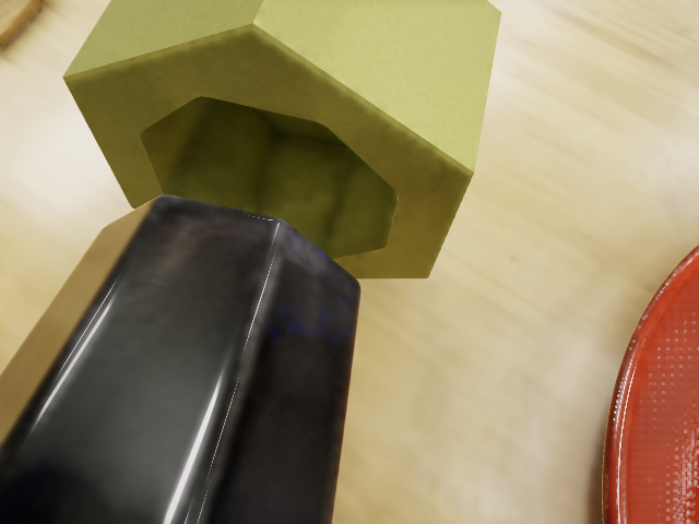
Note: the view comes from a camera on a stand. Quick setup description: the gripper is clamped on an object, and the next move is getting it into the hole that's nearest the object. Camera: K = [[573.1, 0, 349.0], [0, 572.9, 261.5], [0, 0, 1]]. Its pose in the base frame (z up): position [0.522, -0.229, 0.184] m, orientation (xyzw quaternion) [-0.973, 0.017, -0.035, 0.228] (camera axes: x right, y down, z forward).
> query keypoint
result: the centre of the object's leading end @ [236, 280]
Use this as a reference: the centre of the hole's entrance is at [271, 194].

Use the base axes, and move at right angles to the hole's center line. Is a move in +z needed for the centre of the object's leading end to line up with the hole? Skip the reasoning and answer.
no
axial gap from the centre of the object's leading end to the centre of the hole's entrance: 25.0 mm
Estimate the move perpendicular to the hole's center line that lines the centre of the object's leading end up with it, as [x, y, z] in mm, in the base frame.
[-0.8, 0.2, -5.7]
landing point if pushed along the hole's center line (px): [272, 180]
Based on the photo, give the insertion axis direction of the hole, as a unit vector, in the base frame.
[0.28, 0.96, 0.00]
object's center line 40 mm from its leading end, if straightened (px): [161, 486]
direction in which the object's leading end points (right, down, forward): [0.20, -0.81, 0.55]
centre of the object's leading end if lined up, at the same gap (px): [236, 290]
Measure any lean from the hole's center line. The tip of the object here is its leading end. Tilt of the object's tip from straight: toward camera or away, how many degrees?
Away, 7°
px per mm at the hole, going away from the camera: 2.2
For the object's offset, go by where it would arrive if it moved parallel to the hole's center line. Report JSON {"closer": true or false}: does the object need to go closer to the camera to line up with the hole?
{"closer": false}
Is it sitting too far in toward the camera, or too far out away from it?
Too far in toward the camera
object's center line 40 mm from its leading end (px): [161, 483]
